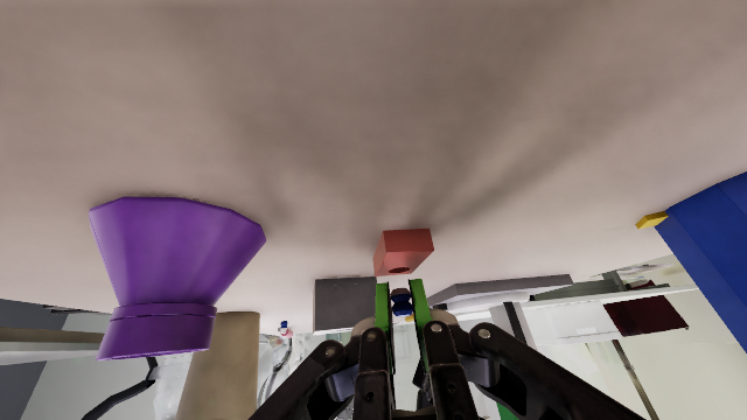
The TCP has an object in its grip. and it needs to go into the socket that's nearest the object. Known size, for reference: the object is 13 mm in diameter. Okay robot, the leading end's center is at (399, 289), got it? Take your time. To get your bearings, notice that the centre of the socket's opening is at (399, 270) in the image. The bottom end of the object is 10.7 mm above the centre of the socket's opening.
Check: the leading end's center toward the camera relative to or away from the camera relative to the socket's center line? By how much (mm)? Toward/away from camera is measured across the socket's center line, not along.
Can't tell exactly from this view: somewhere between 3.0 mm away and 17.0 mm away. A closer look or another angle would help.
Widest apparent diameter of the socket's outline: 22 px
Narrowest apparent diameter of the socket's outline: 5 px
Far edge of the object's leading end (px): (399, 290)
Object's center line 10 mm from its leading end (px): (402, 305)
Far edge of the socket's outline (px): (399, 272)
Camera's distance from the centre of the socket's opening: 16.3 cm
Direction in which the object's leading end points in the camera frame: [-0.11, -0.87, 0.48]
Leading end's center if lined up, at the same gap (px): (401, 287)
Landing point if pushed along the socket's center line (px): (397, 272)
